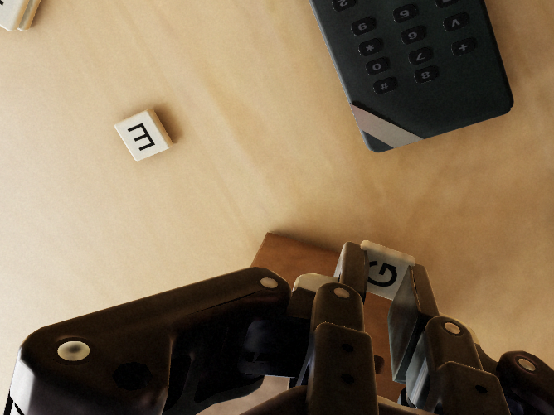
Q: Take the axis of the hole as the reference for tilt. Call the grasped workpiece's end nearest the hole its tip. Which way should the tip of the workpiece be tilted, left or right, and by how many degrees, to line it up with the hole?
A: Right, 4 degrees
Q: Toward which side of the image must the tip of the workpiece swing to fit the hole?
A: Right
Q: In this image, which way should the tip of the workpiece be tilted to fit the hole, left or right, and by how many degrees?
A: Right, 4 degrees
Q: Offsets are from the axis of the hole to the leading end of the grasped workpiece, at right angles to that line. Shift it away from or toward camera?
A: Toward
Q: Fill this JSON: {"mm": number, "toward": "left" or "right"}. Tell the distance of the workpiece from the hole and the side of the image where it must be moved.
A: {"mm": 1.8, "toward": "right"}
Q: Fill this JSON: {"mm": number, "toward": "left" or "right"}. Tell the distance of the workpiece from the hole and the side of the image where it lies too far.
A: {"mm": 1.8, "toward": "left"}
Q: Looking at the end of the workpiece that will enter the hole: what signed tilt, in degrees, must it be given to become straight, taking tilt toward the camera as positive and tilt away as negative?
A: 6°
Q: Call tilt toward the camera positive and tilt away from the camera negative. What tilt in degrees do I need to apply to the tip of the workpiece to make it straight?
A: +6°
